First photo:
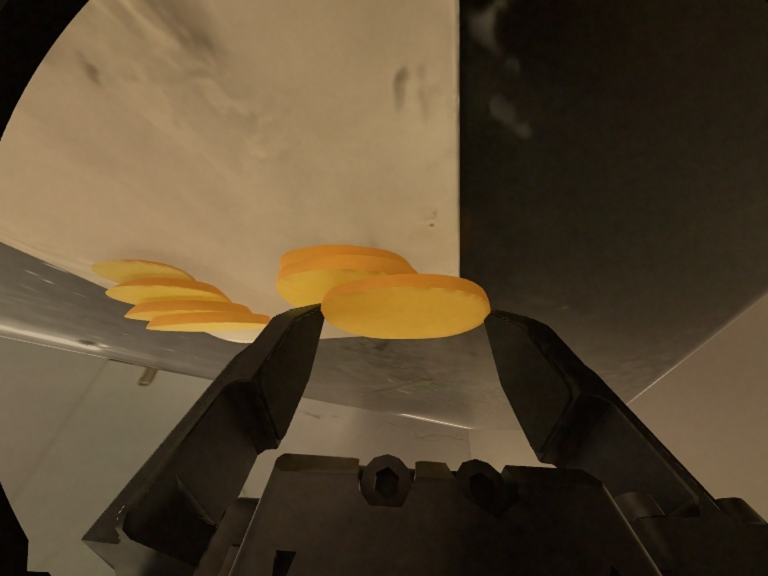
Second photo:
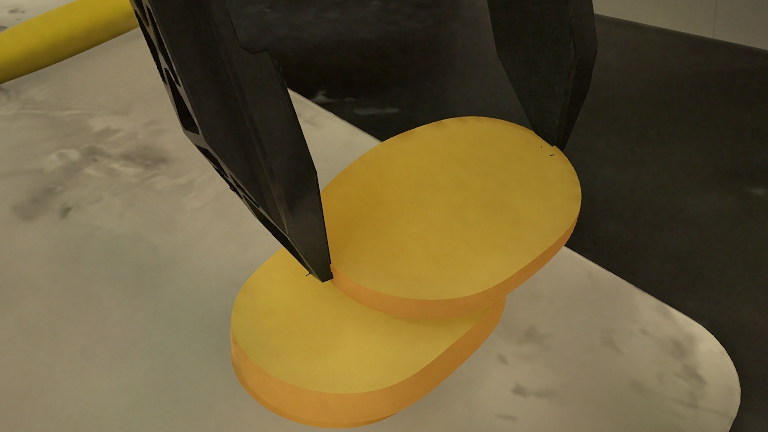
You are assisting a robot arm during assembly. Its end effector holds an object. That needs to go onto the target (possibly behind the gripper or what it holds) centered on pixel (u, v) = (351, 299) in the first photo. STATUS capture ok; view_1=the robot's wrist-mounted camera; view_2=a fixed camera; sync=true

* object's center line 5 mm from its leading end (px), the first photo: (403, 317)
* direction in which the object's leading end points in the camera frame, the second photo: [-0.04, 0.67, 0.74]

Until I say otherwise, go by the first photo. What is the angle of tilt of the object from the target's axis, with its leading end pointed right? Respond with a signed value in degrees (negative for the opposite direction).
-1

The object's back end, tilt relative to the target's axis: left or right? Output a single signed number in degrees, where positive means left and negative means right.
-1
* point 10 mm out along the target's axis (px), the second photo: (377, 257)
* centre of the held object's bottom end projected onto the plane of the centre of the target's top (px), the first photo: (403, 297)
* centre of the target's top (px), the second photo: (377, 283)
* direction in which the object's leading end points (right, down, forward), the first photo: [0.03, -0.84, 0.54]

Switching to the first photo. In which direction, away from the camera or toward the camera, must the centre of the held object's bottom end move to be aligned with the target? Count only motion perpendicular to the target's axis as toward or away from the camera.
away

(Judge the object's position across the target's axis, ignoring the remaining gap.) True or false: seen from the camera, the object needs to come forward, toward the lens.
False
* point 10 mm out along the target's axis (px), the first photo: (349, 318)
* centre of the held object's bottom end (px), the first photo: (403, 307)
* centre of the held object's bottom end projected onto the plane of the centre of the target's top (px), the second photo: (447, 228)
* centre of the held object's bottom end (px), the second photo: (449, 214)
